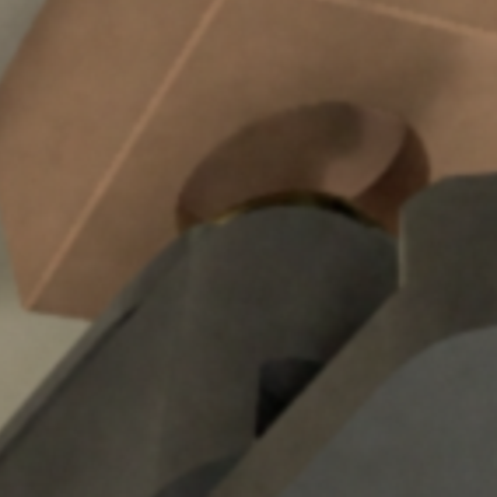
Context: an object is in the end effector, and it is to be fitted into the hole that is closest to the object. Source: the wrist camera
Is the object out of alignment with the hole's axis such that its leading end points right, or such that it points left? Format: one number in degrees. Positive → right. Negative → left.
-2.8
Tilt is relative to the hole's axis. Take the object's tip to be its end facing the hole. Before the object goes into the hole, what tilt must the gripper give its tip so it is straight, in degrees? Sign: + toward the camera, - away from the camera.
+9.6°
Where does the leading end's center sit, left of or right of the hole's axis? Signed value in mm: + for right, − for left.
-4.4
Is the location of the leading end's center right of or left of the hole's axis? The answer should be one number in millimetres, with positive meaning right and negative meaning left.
-4.4
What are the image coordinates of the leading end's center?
(279, 289)
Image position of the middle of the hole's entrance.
(304, 197)
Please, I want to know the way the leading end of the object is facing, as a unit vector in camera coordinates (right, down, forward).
[-0.28, -0.59, 0.76]
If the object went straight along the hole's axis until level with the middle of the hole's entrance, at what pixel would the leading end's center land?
(253, 209)
